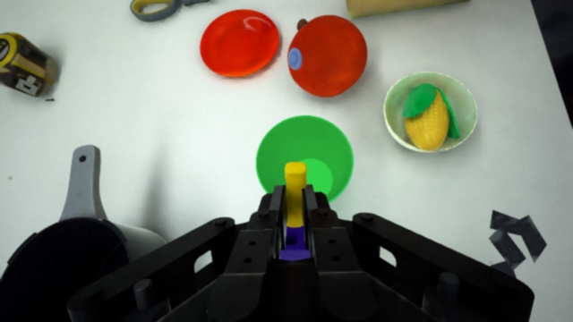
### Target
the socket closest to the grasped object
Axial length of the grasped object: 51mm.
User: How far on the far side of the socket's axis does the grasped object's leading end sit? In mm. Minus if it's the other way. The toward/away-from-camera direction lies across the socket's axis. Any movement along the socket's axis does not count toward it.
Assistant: -1.9
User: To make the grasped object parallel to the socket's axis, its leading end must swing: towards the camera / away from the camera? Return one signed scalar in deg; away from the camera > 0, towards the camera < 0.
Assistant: +1
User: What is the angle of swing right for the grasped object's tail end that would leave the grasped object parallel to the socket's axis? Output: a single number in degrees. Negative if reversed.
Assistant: 0
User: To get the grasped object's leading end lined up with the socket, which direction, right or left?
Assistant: left
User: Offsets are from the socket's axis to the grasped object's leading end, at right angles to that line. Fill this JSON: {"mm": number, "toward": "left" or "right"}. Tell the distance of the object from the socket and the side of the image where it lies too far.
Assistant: {"mm": 4.0, "toward": "right"}
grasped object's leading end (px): (294, 222)
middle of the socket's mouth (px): (288, 238)
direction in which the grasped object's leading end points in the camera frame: [0.01, 0.75, 0.66]
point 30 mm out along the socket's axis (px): (288, 214)
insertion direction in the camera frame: [0.01, 0.74, 0.67]
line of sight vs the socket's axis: 31°
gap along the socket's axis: 23.5 mm
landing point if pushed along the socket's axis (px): (294, 240)
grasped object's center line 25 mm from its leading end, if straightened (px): (295, 198)
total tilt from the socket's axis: 1°
